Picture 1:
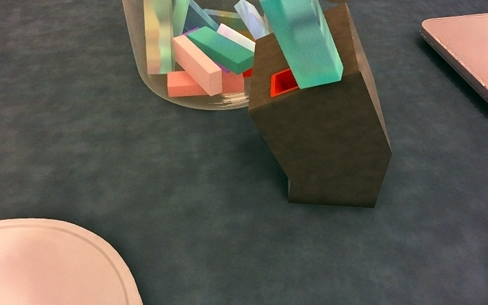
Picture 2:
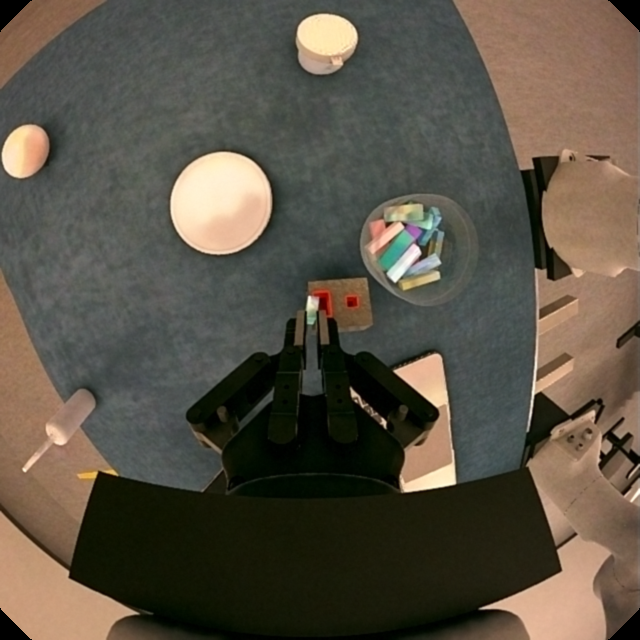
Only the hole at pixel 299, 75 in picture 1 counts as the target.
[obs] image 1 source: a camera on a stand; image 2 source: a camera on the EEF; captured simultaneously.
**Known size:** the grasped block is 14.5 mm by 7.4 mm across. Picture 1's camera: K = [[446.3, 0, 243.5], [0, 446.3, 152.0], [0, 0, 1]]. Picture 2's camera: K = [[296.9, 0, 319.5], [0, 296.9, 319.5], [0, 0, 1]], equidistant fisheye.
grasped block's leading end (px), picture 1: [321, 78]
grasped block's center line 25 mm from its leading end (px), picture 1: [294, 14]
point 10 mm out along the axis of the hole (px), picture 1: [288, 53]
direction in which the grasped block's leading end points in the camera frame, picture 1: [0.43, 0.69, 0.58]
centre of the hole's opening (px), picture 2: [322, 304]
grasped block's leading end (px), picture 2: [309, 315]
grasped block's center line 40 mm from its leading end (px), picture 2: [312, 307]
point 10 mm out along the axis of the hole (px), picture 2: [323, 301]
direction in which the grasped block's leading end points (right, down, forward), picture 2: [-0.09, 0.13, 0.99]
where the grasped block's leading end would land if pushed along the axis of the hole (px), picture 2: [309, 315]
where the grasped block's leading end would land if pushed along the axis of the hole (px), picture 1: [324, 85]
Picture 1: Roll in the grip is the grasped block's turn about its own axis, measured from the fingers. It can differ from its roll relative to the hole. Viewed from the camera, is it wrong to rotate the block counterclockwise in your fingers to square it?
No
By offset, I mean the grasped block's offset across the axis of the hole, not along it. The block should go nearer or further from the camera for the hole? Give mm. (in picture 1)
Further, 13 mm.
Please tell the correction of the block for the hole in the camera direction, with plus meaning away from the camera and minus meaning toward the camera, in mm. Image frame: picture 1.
+13 mm
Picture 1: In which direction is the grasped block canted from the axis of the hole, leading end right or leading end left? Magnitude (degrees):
left, 1°
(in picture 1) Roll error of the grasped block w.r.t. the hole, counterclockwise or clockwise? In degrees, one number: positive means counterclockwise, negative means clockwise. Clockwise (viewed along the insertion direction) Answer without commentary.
-12
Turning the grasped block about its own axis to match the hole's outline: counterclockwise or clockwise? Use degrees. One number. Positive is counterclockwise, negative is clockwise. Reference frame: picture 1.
12
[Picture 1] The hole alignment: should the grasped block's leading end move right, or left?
left
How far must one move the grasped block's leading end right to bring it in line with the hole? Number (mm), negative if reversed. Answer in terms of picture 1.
-6
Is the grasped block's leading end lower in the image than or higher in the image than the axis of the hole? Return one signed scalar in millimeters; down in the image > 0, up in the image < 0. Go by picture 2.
10
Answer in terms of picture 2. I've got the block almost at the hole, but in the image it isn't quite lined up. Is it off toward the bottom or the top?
bottom
